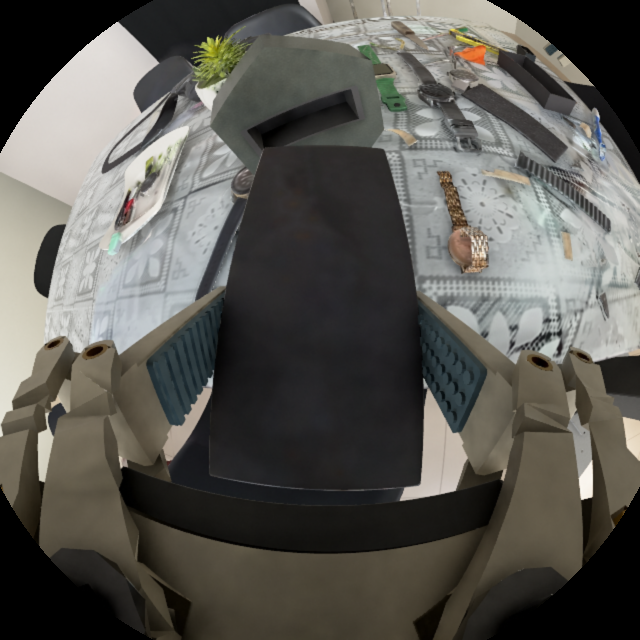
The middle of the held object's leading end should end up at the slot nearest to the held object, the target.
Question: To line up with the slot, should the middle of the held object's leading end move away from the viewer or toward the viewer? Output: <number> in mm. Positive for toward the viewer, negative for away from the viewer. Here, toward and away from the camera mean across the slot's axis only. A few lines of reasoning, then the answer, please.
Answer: Leading end at (323, 160), slot at (304, 121)
Gap along the axis ≈ 40.0 mm
Pushed straight in, it lands at (309, 125)
Its miss has a component of 5.5 px away from the viewer
Scale that way ≈ 1.16 px/mm
Offset = 5.5 / 1.16 = 4.7 mm
Answer: +4.7
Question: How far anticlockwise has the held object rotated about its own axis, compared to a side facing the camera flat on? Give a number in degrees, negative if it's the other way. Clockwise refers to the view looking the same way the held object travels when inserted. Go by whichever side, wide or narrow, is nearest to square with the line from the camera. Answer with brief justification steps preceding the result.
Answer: Across its leading end, its midline runs from (266, 162) to (381, 163)
Square to the camera, that would run from (266, 160) to (380, 165)
So it's rolled about 3° anticlockwise
Answer: +3
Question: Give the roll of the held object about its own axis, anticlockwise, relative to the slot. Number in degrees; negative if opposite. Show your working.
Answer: Across its leading end, its midline runs from (266, 162) to (381, 163)
Matched to the slot, that would run from (271, 174) to (381, 150)
So it's rolled about 17° clockwise
Answer: -17
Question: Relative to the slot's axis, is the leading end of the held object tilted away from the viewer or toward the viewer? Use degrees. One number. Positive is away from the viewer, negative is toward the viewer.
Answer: +11
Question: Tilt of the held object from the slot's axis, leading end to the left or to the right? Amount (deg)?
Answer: 13° right
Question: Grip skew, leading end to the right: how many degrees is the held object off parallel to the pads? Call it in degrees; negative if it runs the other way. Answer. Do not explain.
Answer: +1
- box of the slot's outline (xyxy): [246, 88, 359, 154]
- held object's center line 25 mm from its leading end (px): (322, 187)
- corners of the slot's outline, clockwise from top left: (246, 130), (351, 88), (359, 118), (264, 154)
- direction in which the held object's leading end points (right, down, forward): [0.04, -0.95, 0.32]
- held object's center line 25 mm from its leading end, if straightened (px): (335, 190)
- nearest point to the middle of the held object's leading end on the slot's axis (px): (318, 155)
